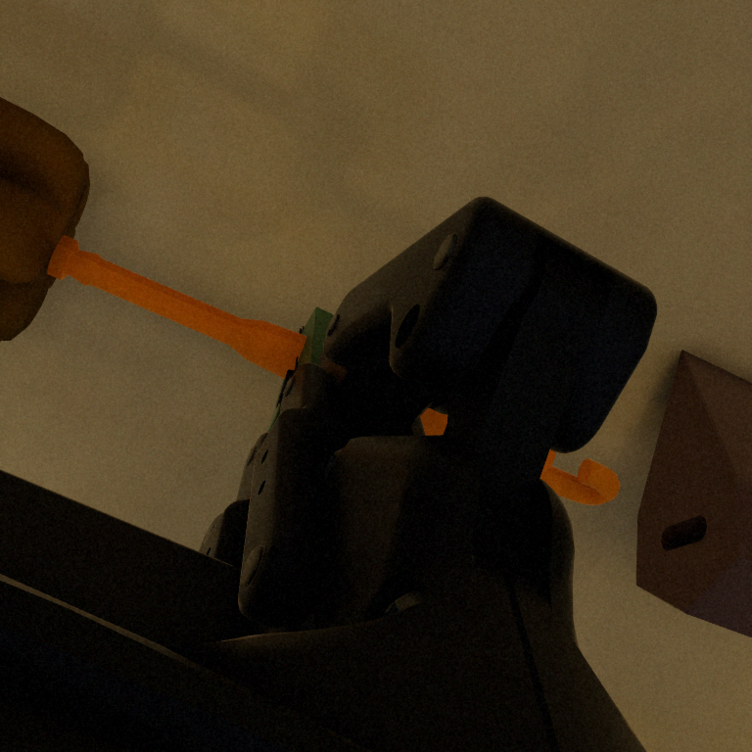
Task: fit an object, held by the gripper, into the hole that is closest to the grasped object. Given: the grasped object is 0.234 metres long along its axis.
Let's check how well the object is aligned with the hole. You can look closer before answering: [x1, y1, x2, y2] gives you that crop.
[450, 400, 740, 690]
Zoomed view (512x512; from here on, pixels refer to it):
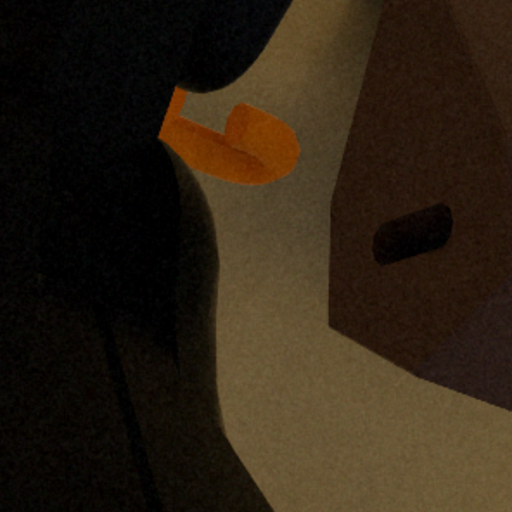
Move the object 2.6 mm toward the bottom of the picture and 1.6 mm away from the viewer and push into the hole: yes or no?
Yes. It's already straight, so go ahead.
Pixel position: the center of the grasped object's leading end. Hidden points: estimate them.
[285, 166]
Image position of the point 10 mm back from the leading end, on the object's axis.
[233, 143]
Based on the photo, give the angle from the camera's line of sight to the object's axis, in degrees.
55
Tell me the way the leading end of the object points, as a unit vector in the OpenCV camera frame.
[0.88, 0.39, 0.27]
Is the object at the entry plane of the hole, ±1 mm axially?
no
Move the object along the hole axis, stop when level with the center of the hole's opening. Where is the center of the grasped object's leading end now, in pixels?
[423, 222]
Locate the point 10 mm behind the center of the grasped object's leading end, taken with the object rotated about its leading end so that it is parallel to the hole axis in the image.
[232, 145]
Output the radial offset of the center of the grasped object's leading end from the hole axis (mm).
3.1
